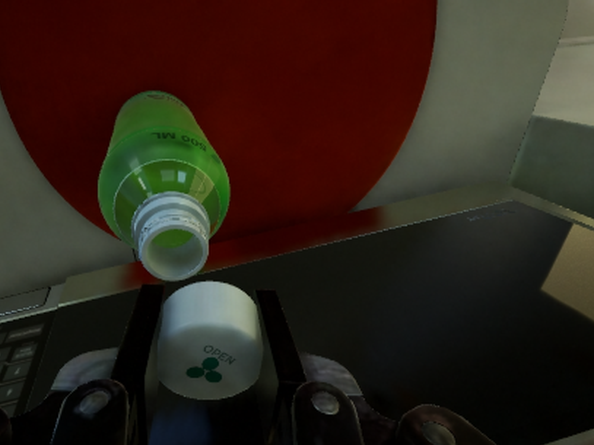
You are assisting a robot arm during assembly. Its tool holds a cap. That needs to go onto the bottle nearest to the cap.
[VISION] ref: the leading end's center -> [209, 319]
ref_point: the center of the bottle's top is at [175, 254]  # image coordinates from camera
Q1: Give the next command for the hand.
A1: Swing the cap's back end 10° right, pivoting on its leading end. Move the cap 7 mm left and 5 mm towards the camera. Then guide it straight on.
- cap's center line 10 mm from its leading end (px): [209, 344]
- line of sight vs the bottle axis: 32°
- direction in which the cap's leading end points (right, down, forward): [-0.03, -0.50, 0.87]
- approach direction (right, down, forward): [-0.20, -0.50, 0.84]
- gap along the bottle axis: 32 mm
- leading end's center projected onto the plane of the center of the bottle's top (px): [195, 262]
